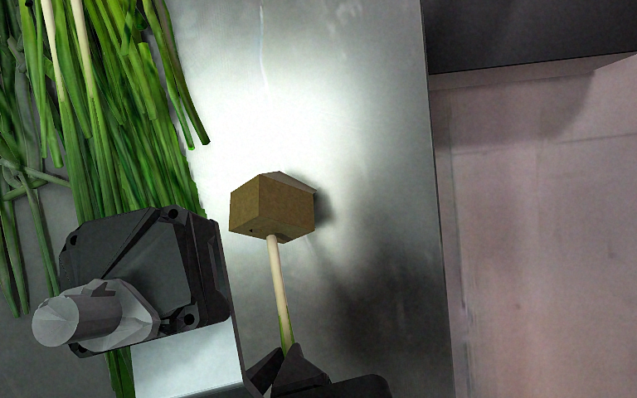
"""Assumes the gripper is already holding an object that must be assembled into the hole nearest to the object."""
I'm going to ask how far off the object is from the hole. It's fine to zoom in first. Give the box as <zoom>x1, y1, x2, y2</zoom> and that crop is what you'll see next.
<zoom>220, 180, 320, 280</zoom>
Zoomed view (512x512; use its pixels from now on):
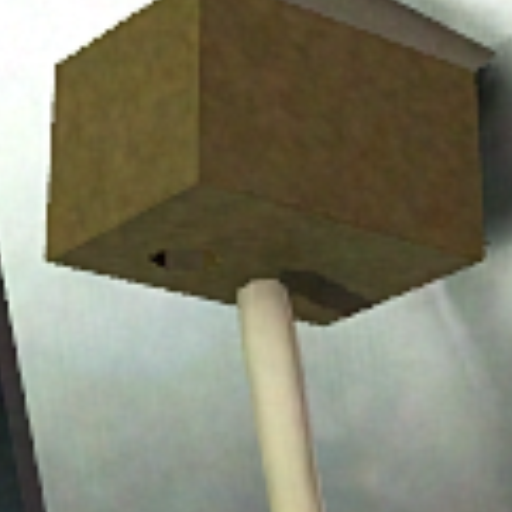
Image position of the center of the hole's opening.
(186, 259)
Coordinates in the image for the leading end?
(259, 280)
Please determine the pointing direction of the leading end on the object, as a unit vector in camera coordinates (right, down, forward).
[-0.21, -0.85, 0.48]
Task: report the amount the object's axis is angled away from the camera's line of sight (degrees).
65
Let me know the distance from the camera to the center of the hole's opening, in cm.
23.7 cm
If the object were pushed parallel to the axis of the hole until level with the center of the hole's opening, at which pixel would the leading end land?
(260, 257)
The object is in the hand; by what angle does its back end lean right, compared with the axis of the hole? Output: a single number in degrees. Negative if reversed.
+8
